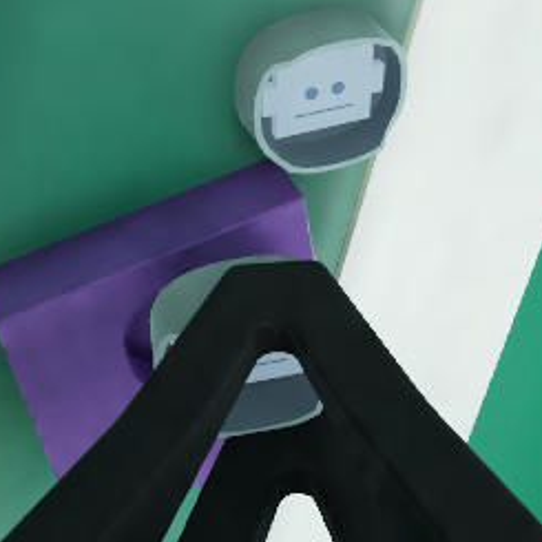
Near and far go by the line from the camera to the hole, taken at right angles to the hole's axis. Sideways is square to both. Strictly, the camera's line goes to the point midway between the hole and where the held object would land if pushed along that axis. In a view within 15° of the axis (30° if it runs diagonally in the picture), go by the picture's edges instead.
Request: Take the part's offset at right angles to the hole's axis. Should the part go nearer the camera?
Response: No
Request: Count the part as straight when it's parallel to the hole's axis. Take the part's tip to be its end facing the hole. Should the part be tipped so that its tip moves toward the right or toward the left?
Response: Its tip should move toward the left.
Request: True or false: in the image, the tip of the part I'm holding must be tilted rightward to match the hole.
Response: False
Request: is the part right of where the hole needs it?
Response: yes
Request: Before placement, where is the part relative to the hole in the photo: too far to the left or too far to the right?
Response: It's too far to the right.
